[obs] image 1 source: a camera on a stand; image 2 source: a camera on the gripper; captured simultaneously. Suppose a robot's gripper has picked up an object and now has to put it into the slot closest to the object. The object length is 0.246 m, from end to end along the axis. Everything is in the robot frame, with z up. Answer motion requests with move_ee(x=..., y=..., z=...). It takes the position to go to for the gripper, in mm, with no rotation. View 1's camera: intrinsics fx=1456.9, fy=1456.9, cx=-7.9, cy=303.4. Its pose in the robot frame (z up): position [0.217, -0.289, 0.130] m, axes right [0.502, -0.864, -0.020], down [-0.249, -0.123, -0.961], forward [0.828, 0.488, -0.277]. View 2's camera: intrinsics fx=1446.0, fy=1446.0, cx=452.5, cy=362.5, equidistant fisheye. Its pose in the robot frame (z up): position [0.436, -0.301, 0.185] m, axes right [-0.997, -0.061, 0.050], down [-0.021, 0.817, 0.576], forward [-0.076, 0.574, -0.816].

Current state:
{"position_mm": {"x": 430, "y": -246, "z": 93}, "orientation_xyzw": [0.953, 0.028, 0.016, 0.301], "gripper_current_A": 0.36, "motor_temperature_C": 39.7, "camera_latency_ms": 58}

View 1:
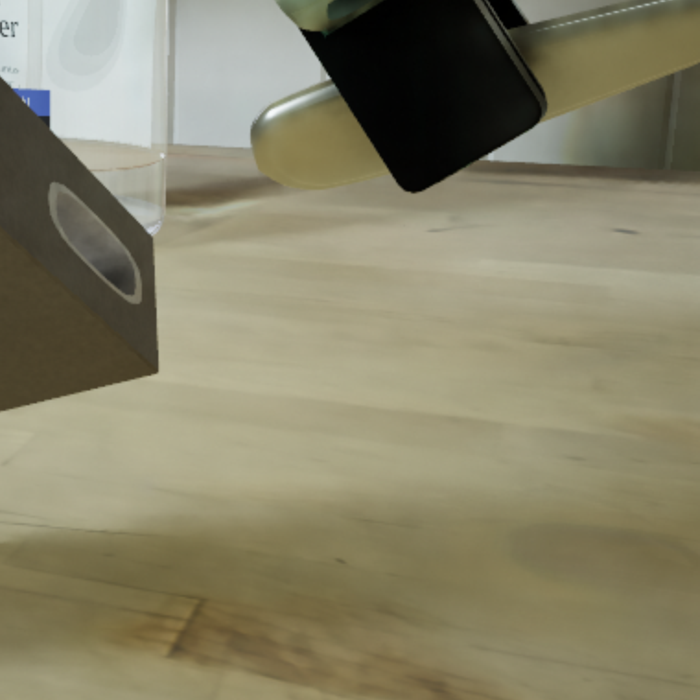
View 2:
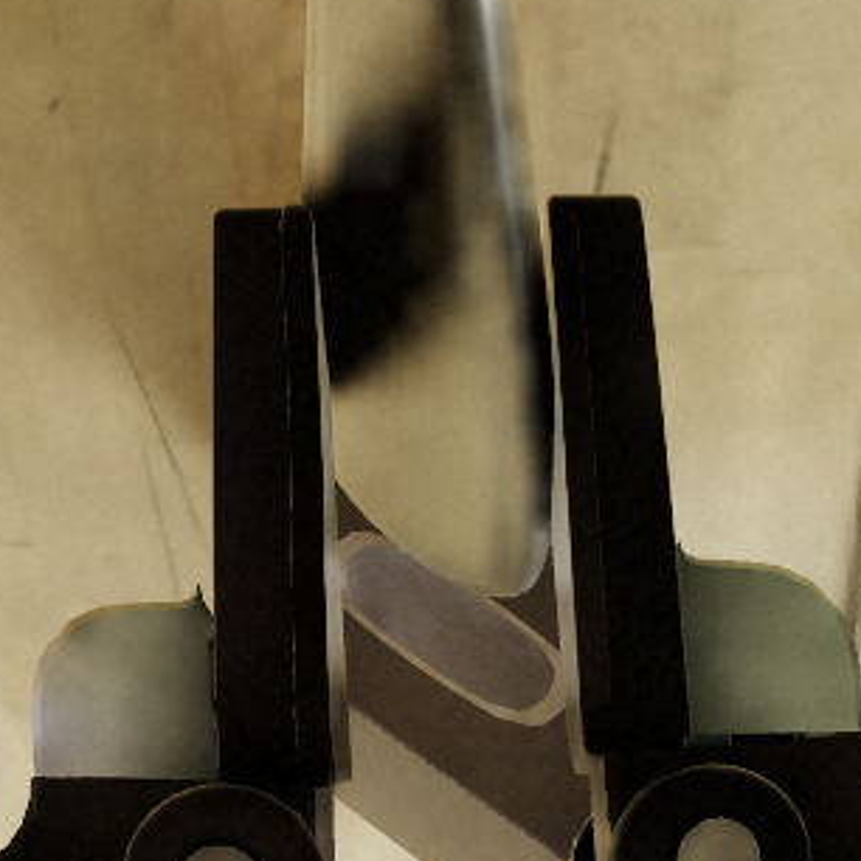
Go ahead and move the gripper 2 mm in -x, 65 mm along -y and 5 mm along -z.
move_ee(x=428, y=-311, z=88)
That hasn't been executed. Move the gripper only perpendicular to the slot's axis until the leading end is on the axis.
move_ee(x=430, y=-248, z=88)
